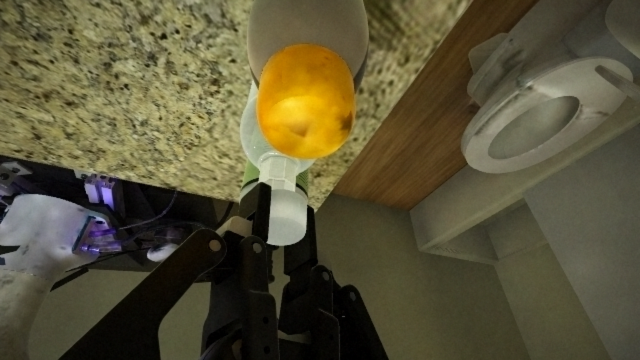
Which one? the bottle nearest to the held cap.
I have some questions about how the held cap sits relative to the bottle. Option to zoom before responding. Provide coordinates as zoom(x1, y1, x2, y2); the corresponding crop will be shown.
zoom(230, 170, 330, 270)
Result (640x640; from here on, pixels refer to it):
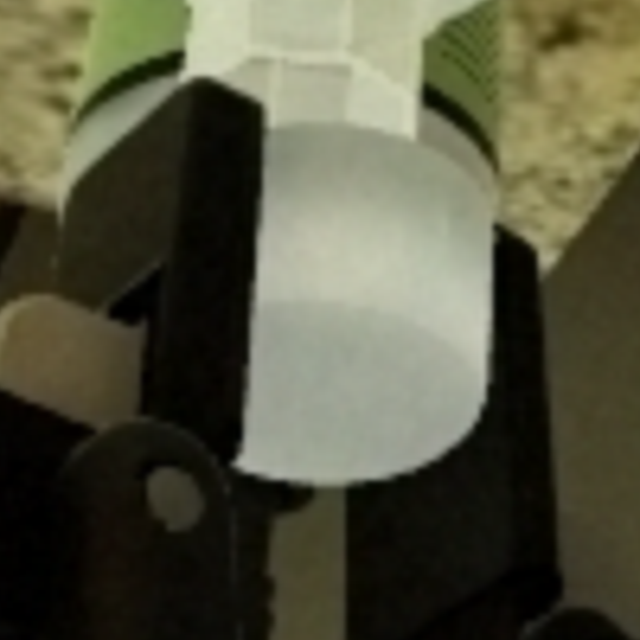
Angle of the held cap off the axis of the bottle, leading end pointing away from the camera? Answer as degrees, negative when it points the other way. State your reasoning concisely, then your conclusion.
Leading end at [333, 224]
10 mm back along its center line: [325, 316]
If it were straight, that would be at [324, 321]
The difference has a component of 4.8 px closer to the camera
At about 5.72 px/mm, that's 4.8 / 5.72 = 0.8 mm
Its rear end leans asin(0.8 / 10) = 5° that way, so its leading end points farther from the camera
Answer: 5
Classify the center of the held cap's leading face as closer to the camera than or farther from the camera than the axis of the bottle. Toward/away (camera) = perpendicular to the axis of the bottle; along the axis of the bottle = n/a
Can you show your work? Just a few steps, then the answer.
Leading end at [333, 224], bottle at [300, 119]
Gap along the axis ≈ 12.6 mm
Pushed straight on, it lands at [344, 112]
Its miss has a component of 11.5 px closer to the camera
Scale that way ≈ 6.15 px/mm
Offset = 11.5 / 6.15 = 1.9 mm
Answer: Closer
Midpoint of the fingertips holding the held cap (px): [311, 211]
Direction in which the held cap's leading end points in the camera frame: [-0.02, -0.74, 0.68]
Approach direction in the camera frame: [0.00, -0.79, 0.61]
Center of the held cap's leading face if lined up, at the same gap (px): [287, 231]
